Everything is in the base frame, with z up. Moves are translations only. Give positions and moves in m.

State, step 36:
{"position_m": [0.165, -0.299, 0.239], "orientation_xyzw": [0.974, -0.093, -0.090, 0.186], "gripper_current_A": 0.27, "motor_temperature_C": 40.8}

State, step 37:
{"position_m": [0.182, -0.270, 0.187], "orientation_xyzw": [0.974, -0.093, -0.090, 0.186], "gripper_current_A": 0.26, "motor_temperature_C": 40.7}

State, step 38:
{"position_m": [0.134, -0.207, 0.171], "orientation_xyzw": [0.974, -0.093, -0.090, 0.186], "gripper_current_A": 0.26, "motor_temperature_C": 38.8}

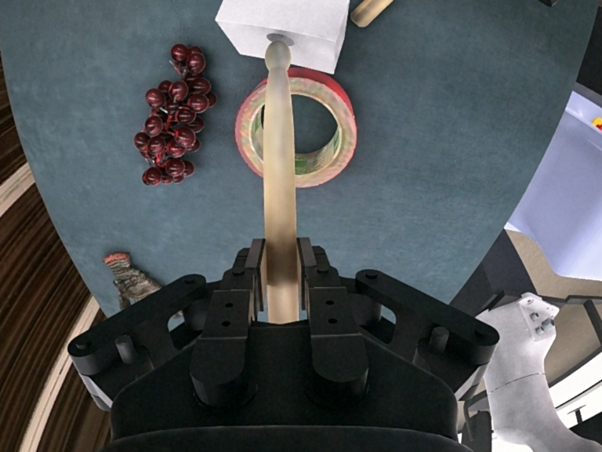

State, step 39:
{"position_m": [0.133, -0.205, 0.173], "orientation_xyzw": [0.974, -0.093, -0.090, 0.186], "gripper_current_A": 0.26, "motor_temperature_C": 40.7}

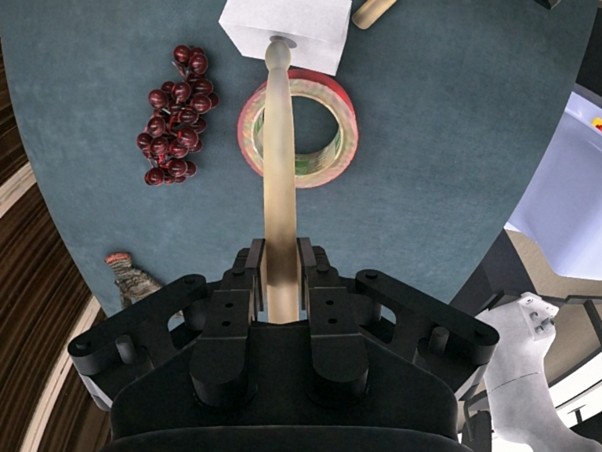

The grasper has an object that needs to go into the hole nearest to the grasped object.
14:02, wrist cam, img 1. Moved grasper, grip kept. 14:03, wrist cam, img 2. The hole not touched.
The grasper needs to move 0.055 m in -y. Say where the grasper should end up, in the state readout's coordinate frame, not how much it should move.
[0.133, -0.260, 0.173]
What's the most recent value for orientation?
[0.974, -0.093, -0.090, 0.186]
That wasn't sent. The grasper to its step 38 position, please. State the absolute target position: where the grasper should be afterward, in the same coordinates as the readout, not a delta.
[0.134, -0.207, 0.171]
